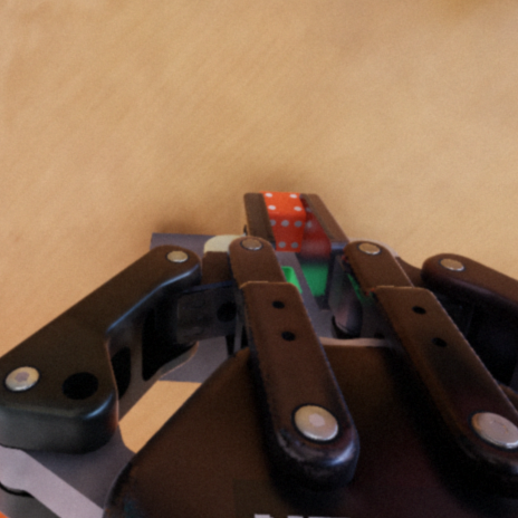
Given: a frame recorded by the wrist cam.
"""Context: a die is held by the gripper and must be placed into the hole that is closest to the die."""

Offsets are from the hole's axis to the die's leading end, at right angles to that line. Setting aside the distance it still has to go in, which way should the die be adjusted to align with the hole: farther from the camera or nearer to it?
Nearer

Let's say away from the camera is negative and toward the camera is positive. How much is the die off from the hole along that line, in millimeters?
-4.5 mm

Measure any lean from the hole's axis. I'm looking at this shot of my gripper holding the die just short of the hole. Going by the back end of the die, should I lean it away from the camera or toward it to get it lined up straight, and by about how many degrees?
Away from the camera, 7.2°

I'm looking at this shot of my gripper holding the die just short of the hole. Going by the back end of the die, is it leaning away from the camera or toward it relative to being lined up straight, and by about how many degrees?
Toward the camera, 7.2°
